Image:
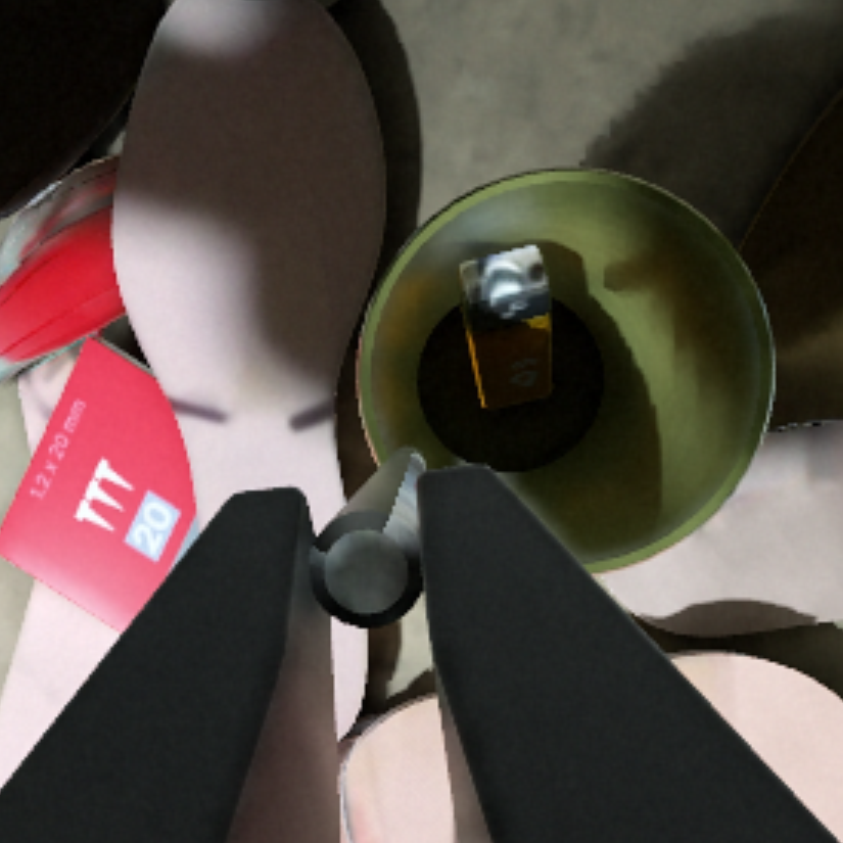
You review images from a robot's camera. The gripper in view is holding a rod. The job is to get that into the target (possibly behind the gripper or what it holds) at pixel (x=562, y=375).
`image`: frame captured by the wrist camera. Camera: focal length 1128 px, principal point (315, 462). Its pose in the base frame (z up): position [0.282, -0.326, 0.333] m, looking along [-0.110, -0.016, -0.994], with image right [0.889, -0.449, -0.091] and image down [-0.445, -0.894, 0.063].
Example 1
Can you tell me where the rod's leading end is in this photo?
(407, 464)

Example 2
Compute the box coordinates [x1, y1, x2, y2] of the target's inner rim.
[368, 178, 763, 567]

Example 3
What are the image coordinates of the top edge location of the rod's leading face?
(407, 446)

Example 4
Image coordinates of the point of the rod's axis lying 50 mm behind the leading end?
(401, 479)

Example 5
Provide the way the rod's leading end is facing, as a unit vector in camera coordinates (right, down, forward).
[0.10, -0.04, 0.99]

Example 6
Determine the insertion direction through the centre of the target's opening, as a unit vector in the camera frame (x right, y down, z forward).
[0.09, -0.06, 0.99]

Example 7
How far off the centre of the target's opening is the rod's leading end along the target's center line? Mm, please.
Unclear from nearly end-on: about 0 to 19 mm. A look from the side would help.

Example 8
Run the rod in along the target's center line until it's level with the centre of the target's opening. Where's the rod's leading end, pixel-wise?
(408, 459)

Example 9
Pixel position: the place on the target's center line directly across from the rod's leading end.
(571, 374)

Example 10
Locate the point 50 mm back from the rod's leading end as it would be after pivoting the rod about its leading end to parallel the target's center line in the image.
(404, 489)

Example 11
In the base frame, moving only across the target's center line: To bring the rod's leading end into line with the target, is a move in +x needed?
yes

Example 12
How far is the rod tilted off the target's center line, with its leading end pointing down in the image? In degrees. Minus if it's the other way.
1

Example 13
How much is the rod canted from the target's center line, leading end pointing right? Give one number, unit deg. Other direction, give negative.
0

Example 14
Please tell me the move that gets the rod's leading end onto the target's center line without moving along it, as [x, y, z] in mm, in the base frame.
[31.5, 1.3, 0.0]

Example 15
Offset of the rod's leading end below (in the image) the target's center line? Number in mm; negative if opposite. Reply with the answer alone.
15.3

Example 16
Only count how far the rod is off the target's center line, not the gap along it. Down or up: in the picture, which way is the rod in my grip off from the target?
down

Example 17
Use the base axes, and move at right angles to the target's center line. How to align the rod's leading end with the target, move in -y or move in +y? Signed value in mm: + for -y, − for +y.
-1.3

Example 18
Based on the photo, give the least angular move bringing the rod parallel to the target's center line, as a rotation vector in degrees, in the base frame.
[1, 0, 0]

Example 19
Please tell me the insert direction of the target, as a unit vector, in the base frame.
[0.00, 0.00, -1.00]
